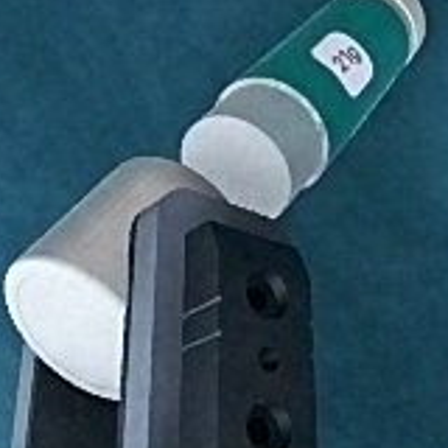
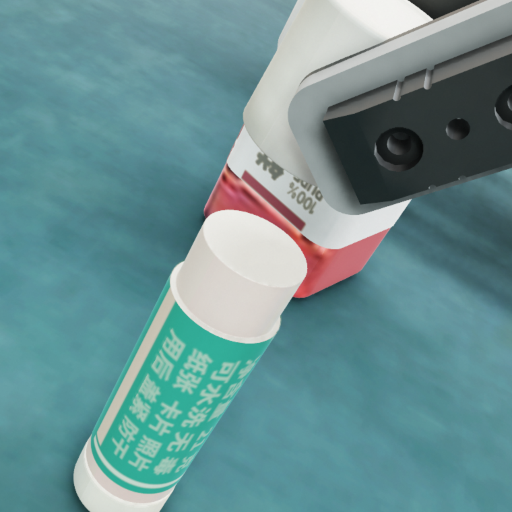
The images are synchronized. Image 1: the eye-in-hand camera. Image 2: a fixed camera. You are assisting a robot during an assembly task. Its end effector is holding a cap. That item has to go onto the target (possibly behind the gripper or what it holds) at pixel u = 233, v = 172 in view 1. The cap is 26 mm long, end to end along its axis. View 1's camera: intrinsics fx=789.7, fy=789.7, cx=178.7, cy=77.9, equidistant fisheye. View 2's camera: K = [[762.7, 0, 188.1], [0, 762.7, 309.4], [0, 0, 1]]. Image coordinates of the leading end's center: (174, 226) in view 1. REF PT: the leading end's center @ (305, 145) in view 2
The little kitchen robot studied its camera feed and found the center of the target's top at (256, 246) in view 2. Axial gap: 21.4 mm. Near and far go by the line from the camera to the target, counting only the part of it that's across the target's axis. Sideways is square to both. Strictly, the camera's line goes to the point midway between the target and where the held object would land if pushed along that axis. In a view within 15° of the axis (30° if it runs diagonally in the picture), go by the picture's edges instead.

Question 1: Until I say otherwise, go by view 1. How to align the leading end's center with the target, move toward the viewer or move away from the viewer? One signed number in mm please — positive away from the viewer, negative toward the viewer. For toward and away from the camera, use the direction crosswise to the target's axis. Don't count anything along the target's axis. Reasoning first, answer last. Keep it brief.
View 1: leading end at (174, 226), target at (233, 172)
View 2: leading end at (305, 145), target at (256, 246)
Let g be the gap along the axis, d the offset away from view 1's camera, and s the offset downward in view 1
s ≈ -0.6 mm
In view 1 it looks 12.2 mm out along the axis: 0.67 g + 0.74 d = 12.2
In view 2 it looks 19.6 mm out along the axis: 0.85 g - 0.51 d + 0.11 s = 19.6
Solving: g = 21.4 mm, d = -2.9 mm
Final answer: 2.9
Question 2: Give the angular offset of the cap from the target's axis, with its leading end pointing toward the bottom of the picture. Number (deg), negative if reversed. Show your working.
Leading end at (174, 226)
20 mm back along its center line: (100, 307)
If it were straight, that would be at (96, 300)
The difference has a component of 7.9 px toward the bottom of the picture
At about 7.31 px/mm, that's 7.9 / 7.31 = 1.1 mm
Its back end leans asin(1.1 / 20) = 3° that way, so its leading end points toward the top of the picture
Final answer: -3
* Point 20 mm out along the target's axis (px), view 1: (173, 232)
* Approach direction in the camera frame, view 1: [0.53, -0.38, 0.76]
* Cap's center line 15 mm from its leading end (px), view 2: (352, 72)
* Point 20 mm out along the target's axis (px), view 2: (304, 160)
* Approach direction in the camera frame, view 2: [-0.37, 0.69, 0.62]
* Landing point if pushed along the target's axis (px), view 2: (254, 236)
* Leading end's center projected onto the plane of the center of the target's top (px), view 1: (240, 161)
